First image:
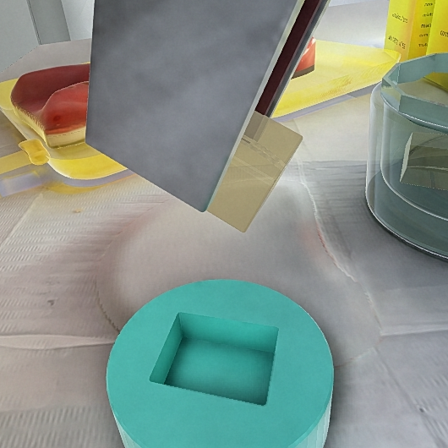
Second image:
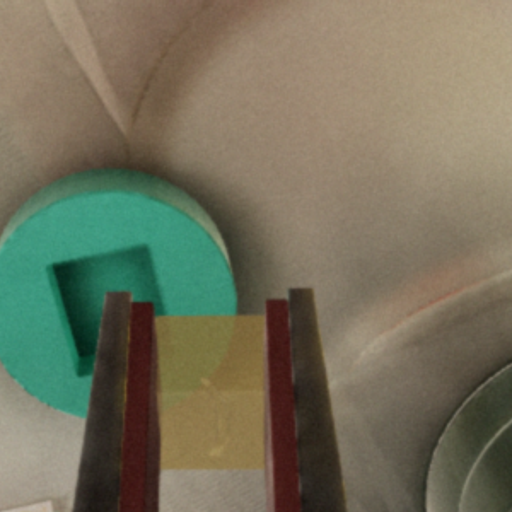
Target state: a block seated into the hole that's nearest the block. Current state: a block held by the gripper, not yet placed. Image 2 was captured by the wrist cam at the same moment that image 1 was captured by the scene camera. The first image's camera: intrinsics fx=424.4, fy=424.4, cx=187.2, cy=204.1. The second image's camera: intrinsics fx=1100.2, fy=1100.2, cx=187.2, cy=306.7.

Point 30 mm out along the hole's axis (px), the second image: x=110, y=389
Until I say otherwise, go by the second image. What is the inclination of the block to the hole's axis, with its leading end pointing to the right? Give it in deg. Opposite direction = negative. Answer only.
4
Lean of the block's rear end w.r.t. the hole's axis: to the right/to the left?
Left
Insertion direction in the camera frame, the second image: [-0.06, -0.40, 0.92]
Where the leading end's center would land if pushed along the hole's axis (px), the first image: x=225, y=295
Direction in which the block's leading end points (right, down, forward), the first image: [-0.26, 0.65, 0.71]
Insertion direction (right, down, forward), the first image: [0.11, 0.85, 0.52]
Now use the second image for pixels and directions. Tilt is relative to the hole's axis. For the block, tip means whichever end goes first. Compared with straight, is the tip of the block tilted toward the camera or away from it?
The tip is tilted 26° toward the camera.
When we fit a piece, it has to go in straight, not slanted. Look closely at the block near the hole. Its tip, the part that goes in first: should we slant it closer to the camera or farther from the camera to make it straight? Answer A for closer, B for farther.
B
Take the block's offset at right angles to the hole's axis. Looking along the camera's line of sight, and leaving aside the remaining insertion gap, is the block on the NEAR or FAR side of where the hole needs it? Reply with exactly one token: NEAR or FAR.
NEAR
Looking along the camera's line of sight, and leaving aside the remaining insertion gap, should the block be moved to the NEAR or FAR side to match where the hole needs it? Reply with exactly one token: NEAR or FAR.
FAR
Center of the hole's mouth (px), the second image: x=111, y=312
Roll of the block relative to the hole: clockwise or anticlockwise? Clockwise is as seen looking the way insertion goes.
Clockwise
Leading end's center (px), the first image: x=215, y=183
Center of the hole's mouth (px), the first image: x=216, y=353
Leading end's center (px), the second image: x=210, y=356
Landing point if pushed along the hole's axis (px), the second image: x=198, y=282
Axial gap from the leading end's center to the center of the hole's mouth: 30.5 mm
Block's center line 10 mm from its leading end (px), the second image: x=211, y=410
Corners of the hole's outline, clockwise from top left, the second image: x=44, y=265, x=147, y=242, x=175, y=356, x=77, y=378
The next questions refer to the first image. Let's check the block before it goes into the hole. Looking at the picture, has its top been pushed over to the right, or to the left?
Right
